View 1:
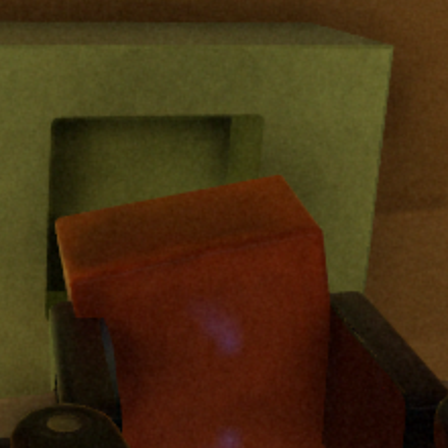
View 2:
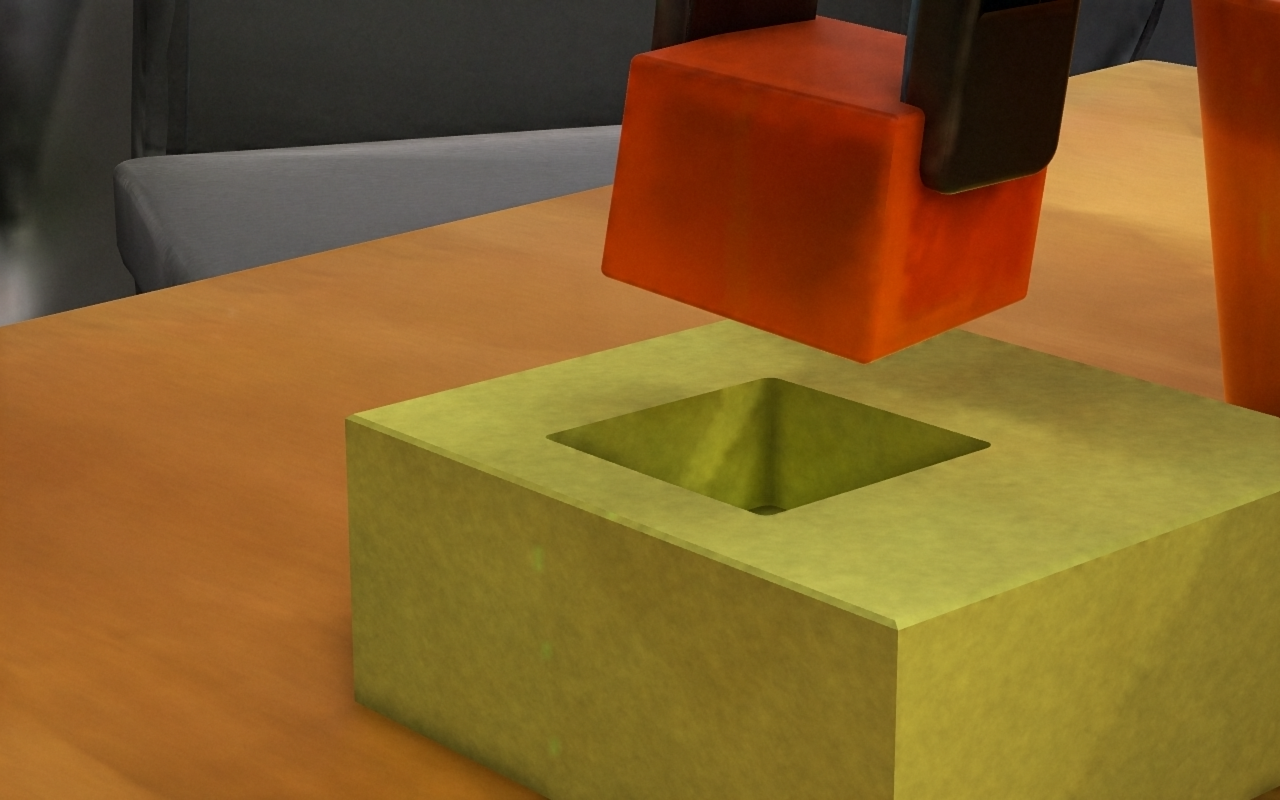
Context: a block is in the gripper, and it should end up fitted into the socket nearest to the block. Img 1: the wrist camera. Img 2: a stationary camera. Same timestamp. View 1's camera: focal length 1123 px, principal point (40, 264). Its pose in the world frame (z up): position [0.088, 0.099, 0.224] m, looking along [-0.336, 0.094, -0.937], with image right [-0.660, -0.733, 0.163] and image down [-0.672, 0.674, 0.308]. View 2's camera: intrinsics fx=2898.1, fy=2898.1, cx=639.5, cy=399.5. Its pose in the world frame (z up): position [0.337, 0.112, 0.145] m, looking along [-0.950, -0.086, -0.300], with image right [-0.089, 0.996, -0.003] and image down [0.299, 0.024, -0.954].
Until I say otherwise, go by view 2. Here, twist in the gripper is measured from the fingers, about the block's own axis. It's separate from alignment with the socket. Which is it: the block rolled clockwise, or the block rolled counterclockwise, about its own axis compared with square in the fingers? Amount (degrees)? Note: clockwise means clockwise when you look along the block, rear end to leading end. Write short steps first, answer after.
Across its leading end, its midline runs from (687, 246) to (951, 334)
Square in the fingers, that would run from (703, 242) to (936, 339)
So it's rolled about 9° counterclockwise
Answer: counterclockwise, 9°
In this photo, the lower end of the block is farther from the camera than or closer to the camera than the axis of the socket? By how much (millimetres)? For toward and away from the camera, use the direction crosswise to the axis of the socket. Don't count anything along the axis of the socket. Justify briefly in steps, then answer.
View 2: leading end at (815, 289), socket at (767, 440)
View 1: leading end at (182, 297), socket at (153, 220)
Let g be the gap along the axis, d the offset away from view 2's camera, and s the offset to the right in view 2
s ≈ 5.3 mm
In view 2 it looks 18.0 mm out along the axis: 0.95 g + 0.31 d = 18.0
In view 1 it looks 12.7 mm out along the axis: 0.37 g + 0.93 d + 0.02 s = 12.7
Solving: g = 16.7 mm, d = 6.9 mm
Answer: farther, 6.9 mm
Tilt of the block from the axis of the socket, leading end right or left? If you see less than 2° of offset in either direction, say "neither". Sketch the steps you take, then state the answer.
Leading end at (815, 289)
20 mm back along its center line: (837, 126)
If it were straight, that would be at (818, 122)
The difference has a component of 19.4 px right
At about 8.66 px/mm, that's 19.4 / 8.66 = 2.2 mm
Its rear end leans asin(2.2 / 20) = 6° that way, so its leading end points left
Answer: left
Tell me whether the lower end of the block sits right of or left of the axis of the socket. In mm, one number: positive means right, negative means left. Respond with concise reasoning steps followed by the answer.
Leading end at (815, 289), socket at (767, 440)
Gap along the axis ≈ 16.7 mm
Pushed straight in, it lands at (813, 423)
Its miss has a component of 45.1 px right
Scale that way ≈ 8.44 px/mm
Offset = 45.1 / 8.44 = 5.3 mm
Answer: 5.3
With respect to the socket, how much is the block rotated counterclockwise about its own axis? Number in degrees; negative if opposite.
12
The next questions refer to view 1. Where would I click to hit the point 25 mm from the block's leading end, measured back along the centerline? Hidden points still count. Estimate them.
(210, 361)
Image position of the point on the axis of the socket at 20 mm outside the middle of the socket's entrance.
(185, 254)
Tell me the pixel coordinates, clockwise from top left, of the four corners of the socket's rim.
(50, 116), (264, 114), (247, 315), (45, 323)
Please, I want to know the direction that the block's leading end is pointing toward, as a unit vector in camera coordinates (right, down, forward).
[-0.04, -0.35, 0.94]
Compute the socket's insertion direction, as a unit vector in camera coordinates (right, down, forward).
[-0.16, -0.31, 0.94]
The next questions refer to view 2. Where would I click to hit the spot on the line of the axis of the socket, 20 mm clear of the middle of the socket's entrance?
(769, 276)
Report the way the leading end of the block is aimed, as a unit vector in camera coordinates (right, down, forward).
[-0.11, 0.93, 0.36]
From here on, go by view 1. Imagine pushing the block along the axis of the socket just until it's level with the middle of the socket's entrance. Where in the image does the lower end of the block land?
(156, 266)
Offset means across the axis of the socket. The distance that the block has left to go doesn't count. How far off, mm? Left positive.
-0.9 mm
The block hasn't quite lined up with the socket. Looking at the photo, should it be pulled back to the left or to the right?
It should be pulled back to the left.
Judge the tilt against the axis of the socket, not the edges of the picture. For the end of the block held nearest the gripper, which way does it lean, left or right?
left
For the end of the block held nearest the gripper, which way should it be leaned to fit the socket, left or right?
right
